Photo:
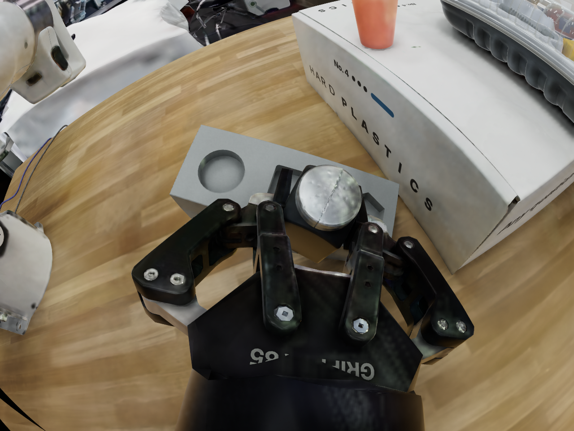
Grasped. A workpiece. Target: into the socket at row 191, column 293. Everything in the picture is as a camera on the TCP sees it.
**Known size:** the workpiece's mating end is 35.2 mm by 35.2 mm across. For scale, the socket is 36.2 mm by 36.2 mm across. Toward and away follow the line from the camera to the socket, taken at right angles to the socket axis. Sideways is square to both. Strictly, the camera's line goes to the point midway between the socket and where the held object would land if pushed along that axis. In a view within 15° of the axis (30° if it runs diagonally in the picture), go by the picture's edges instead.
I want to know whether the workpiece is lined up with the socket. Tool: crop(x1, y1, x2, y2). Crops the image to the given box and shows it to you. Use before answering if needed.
crop(230, 130, 430, 330)
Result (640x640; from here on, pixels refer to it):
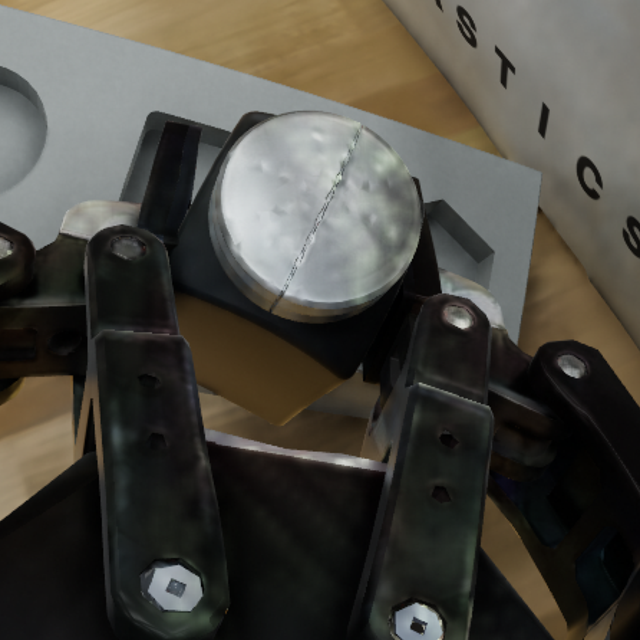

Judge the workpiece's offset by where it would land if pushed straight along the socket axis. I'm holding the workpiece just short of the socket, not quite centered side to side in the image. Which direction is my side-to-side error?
Rightward.

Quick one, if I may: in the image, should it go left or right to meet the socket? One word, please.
left

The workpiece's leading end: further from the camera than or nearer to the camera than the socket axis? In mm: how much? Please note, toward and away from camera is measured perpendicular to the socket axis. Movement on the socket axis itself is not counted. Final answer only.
Nearer, 24.9 mm

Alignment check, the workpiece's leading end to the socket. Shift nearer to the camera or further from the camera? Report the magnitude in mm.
Further, 24.9 mm

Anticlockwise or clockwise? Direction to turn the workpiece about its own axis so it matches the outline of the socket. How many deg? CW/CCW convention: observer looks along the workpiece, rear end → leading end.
Anticlockwise, 11°

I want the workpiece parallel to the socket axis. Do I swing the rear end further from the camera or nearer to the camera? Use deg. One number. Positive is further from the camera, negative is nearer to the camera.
-1

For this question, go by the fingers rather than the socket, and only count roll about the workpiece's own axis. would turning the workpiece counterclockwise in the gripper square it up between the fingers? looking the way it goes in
yes

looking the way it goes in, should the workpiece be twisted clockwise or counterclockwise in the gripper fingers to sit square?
counterclockwise

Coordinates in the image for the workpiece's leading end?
[243, 319]

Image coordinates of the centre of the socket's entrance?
[202, 196]

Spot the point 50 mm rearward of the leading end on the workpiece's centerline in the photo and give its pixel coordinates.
[291, 243]

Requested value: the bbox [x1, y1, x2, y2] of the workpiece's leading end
[131, 214, 348, 430]

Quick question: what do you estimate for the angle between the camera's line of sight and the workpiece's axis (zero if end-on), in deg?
17°

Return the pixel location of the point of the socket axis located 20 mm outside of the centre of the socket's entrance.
[213, 162]

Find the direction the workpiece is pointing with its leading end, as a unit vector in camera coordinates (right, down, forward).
[-0.09, 0.29, 0.95]

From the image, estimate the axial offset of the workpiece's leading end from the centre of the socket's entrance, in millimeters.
9.0 mm

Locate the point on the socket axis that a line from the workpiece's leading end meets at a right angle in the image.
[206, 182]

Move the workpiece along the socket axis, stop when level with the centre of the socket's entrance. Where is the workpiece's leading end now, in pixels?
[236, 328]
